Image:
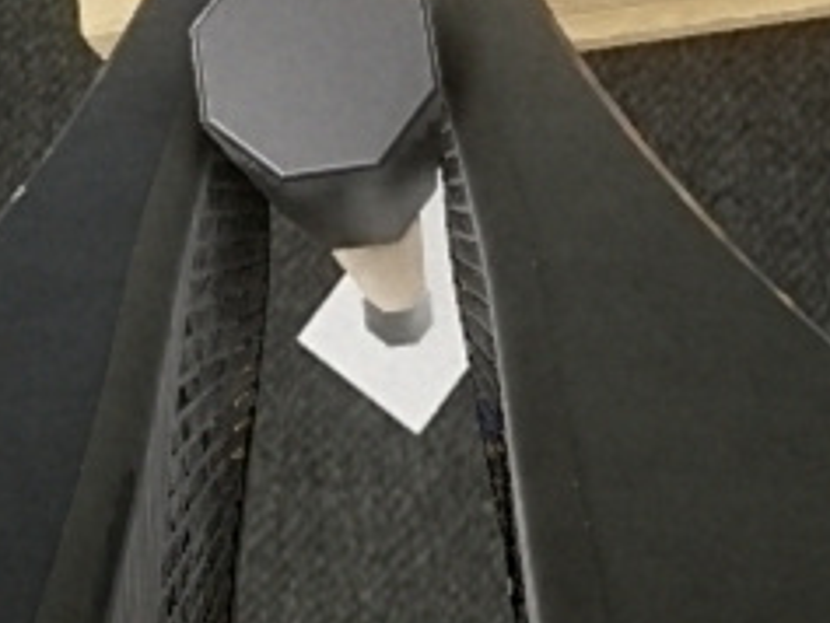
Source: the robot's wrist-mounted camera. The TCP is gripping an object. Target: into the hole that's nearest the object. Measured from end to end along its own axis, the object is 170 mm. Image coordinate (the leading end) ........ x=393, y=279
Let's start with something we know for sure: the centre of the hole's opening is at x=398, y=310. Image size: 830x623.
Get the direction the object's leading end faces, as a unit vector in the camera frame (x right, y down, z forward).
[0.14, 0.24, 0.96]
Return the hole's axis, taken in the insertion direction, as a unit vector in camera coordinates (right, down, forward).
[0.12, 0.25, 0.96]
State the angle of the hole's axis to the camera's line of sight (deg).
3
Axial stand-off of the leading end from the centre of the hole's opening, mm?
Unclear from nearly end-on: probably 16 to 44 mm. A side view would settle it.
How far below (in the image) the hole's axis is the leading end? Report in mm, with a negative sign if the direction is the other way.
-3.5
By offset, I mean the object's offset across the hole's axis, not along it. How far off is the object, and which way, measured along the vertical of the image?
3.5 mm toward the top
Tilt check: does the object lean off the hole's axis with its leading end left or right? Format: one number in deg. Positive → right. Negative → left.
1
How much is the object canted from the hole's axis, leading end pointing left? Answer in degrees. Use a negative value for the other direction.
-1
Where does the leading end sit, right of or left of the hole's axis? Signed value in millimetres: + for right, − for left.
-0.6
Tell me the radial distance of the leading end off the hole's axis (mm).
3.5
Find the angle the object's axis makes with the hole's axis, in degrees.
1
